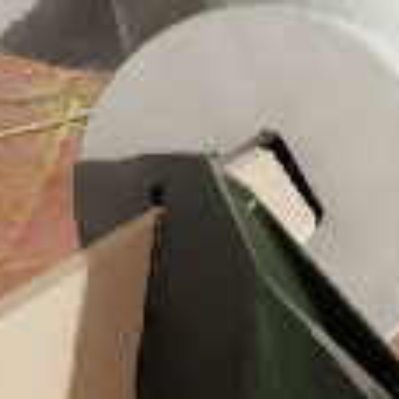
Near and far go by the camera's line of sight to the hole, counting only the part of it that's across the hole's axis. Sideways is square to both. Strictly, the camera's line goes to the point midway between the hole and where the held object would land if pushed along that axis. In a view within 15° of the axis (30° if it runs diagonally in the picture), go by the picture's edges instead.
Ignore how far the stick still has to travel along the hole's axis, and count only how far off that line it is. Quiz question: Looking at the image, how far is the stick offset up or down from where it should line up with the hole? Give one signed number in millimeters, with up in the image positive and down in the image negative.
-1.2 mm
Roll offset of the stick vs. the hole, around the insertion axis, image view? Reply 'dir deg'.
ccw 4.0
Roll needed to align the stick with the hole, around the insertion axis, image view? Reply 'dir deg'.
cw 4.0
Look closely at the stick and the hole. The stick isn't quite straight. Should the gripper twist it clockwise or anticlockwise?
clockwise
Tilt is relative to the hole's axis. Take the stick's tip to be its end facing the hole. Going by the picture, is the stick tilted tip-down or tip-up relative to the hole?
tip-up
